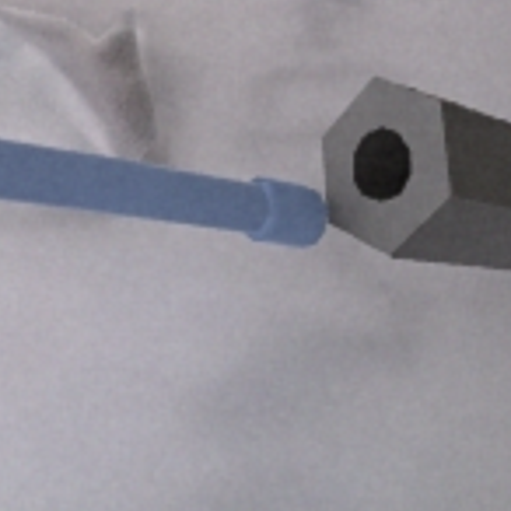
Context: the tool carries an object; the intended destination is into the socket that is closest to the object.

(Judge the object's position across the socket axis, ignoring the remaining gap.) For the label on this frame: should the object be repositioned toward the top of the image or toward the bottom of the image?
Top
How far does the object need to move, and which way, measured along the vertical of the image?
7 mm toward the top
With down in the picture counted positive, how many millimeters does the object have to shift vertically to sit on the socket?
-7 mm
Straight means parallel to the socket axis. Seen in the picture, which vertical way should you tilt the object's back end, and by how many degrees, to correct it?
Down, 2°
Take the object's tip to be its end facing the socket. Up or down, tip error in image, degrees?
Down 2°
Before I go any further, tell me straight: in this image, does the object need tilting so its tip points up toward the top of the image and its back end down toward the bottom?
Yes
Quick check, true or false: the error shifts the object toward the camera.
False
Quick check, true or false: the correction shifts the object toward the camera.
True
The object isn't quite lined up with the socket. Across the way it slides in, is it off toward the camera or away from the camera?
away
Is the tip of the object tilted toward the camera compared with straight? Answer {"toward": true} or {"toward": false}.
{"toward": true}
